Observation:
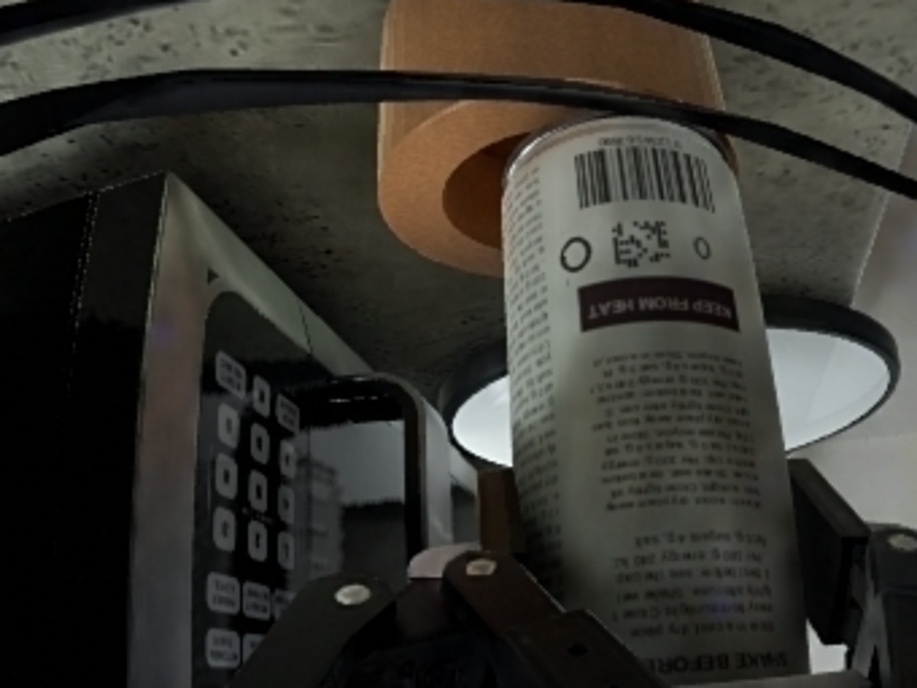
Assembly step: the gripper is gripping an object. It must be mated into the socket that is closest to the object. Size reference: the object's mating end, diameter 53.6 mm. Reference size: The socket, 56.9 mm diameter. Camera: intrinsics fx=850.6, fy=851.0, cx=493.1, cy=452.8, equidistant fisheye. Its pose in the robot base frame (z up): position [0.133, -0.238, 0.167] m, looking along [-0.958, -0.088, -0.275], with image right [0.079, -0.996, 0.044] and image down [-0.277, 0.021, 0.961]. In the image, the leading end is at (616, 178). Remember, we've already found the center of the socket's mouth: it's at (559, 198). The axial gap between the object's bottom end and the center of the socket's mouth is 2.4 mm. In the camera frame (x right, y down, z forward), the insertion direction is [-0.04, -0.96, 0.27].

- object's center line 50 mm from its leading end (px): (639, 374)
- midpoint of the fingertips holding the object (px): (642, 502)
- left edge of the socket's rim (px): (444, 212)
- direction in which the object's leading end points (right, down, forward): [-0.03, -0.94, 0.33]
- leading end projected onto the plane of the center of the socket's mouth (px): (615, 170)
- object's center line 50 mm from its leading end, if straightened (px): (641, 379)
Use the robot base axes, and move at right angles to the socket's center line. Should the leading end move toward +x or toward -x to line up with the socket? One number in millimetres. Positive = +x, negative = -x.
-12.8
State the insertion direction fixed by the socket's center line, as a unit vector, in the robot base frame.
[0.00, 0.00, -1.00]
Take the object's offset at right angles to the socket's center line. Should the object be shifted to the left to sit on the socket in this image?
Yes
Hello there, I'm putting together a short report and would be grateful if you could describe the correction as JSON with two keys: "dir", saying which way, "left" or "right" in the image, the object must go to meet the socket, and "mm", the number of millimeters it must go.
{"dir": "left", "mm": 14.0}
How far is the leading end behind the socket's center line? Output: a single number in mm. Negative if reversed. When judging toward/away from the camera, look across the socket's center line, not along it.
-9.8
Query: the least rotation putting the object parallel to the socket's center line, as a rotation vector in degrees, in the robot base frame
[1, -3, 0]
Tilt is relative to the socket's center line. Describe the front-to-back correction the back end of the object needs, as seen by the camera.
Leaning away from the camera
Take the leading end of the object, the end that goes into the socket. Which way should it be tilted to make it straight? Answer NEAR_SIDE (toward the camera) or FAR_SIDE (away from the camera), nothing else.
NEAR_SIDE
